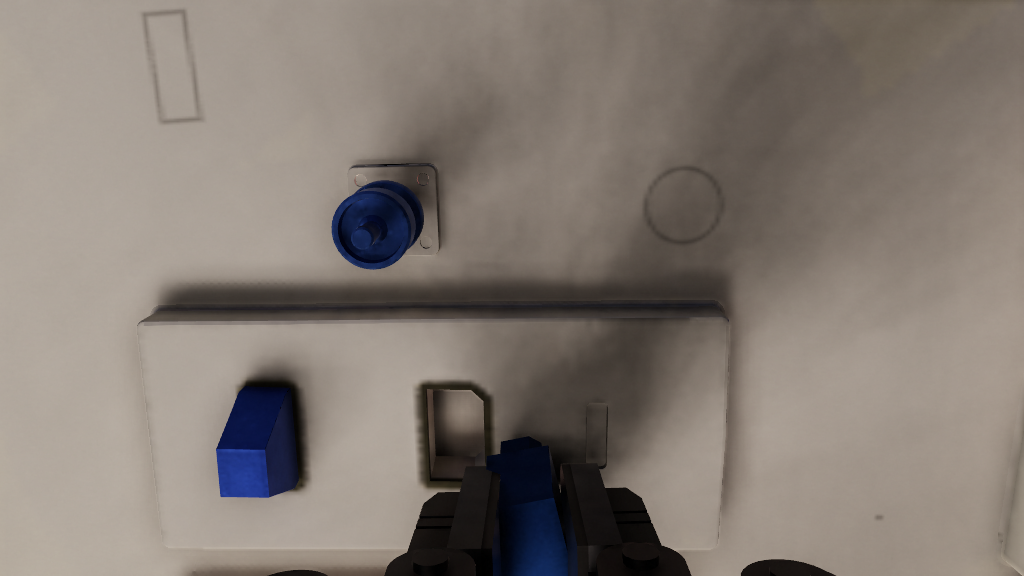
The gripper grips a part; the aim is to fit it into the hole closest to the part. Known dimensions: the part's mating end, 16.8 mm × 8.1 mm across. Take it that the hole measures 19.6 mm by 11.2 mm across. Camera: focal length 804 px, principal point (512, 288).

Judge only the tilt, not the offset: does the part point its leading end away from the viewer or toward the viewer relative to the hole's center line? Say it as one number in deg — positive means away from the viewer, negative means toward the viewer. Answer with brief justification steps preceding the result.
If it were straight, the part would be seen about 26° from end-on
It's seen about 32° from end-on
Its back end leans 32 - 26 = 6° away from the viewer, so its leading end points toward the viewer
Answer: -6
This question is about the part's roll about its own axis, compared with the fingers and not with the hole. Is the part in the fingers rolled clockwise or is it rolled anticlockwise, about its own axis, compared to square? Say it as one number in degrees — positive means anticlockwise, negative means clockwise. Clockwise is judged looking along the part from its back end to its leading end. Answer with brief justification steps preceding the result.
Across its leading end, its midline runs from (509, 476) to (547, 469)
Square in the fingers, that would run from (508, 473) to (548, 472)
So it's rolled about 11° anticlockwise
Answer: 11
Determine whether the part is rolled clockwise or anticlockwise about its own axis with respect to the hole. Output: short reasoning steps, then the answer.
Across its leading end, its midline runs from (509, 476) to (547, 469)
Matched to the hole, that would run from (508, 473) to (548, 472)
So it's rolled about 12° anticlockwise
Answer: Anticlockwise
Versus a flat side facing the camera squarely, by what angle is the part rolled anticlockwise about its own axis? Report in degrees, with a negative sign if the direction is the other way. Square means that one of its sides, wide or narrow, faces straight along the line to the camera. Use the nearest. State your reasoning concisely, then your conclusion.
Across its leading end, its midline runs from (509, 476) to (547, 469)
Square to the camera, that would run from (508, 473) to (548, 472)
So it's rolled about 10° anticlockwise
Answer: 10
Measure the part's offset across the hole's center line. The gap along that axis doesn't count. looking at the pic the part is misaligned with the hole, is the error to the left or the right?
to the right
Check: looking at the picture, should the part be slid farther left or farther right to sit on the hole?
Farther left
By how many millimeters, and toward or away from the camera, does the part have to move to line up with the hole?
6.0 mm toward the camera.
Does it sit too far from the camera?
Yes.
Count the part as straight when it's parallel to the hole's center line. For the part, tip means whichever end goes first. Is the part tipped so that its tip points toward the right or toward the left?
Its tip points toward the left.
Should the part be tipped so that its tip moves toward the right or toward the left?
Its tip should move toward the right.
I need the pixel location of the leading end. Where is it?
(528, 473)
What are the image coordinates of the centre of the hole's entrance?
(455, 436)
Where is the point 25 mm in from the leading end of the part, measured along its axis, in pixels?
(531, 552)
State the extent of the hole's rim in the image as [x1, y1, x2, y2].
[427, 390, 484, 480]
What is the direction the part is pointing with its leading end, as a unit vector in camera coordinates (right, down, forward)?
[0.00, -0.33, 0.94]
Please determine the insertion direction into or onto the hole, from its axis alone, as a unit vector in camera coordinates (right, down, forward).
[0.01, -0.23, 0.97]
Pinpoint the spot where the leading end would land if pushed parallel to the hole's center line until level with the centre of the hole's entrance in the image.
(528, 469)
